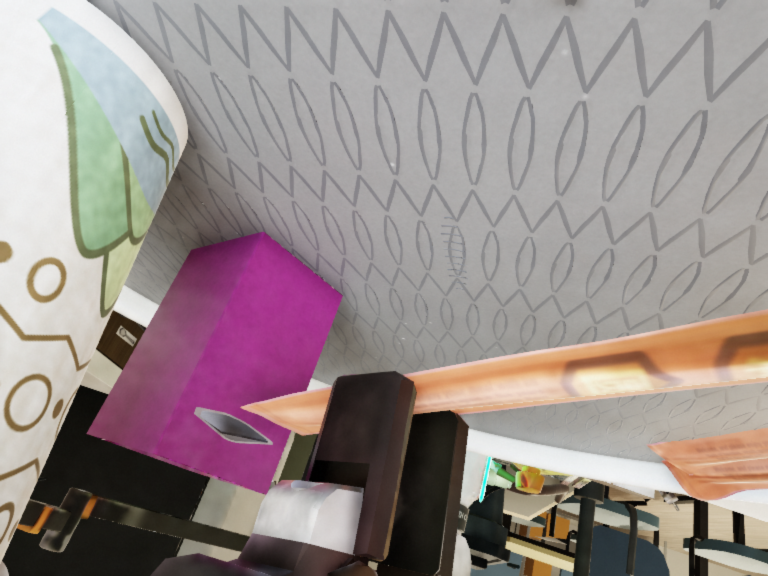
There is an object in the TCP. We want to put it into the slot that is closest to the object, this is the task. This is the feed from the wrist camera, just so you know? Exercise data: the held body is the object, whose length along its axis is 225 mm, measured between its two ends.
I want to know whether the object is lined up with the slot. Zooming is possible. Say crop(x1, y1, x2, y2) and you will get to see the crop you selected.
crop(110, 106, 580, 576)
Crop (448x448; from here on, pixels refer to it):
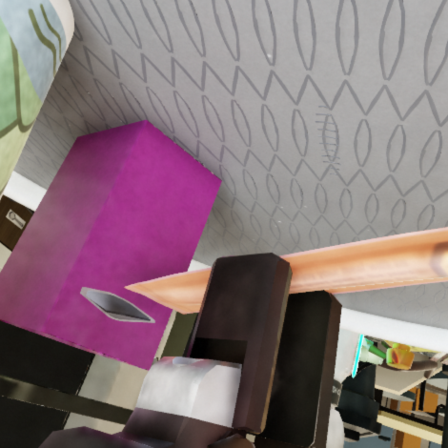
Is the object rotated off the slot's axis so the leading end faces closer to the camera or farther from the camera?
Closer
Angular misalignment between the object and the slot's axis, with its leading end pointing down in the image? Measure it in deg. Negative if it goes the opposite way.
11
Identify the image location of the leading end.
(154, 300)
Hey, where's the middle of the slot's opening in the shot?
(119, 309)
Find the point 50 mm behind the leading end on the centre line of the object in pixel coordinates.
(282, 282)
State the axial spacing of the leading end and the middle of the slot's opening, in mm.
16.7 mm
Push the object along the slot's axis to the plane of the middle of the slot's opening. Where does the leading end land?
(125, 296)
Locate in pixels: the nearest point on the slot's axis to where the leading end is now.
(149, 314)
